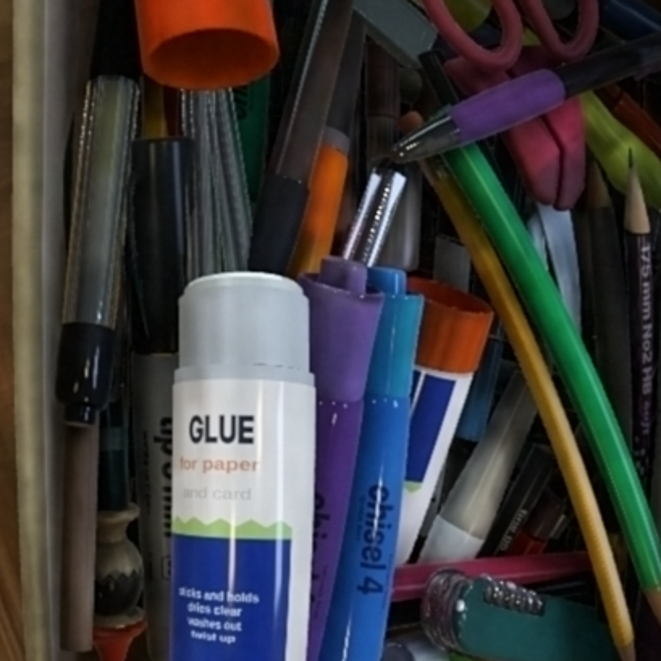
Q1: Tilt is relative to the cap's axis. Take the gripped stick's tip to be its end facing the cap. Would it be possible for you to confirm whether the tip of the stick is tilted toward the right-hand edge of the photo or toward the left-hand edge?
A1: It is tilted toward the right-hand edge.
